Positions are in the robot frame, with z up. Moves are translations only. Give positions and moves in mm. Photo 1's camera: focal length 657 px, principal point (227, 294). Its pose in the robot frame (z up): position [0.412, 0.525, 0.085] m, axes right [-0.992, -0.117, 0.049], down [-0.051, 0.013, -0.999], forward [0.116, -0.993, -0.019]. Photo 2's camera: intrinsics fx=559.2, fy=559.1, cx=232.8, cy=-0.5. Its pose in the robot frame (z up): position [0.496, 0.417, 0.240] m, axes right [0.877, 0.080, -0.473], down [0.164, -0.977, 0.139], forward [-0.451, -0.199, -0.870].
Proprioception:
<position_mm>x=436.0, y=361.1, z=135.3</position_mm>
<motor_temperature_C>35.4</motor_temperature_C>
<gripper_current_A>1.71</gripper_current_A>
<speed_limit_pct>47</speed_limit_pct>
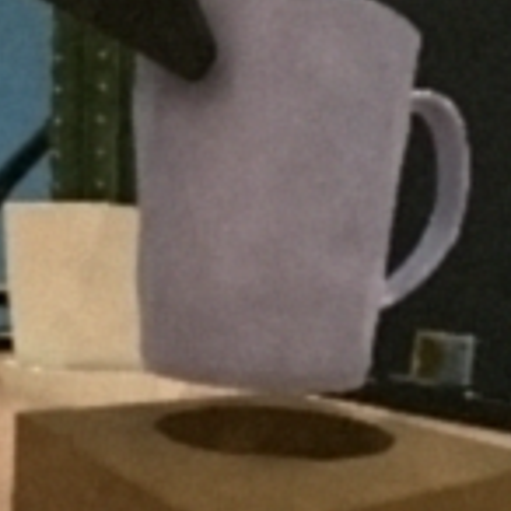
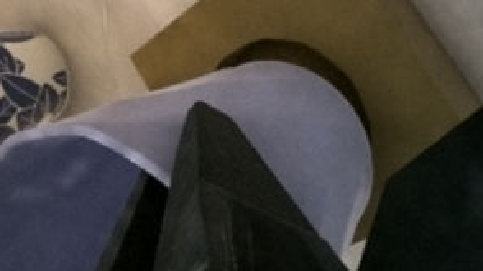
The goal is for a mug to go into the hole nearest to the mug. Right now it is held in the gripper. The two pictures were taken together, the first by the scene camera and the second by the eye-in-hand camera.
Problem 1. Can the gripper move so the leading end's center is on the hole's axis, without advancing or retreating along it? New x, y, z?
x=428.3, y=362.6, z=135.3

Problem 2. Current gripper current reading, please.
1.71 A
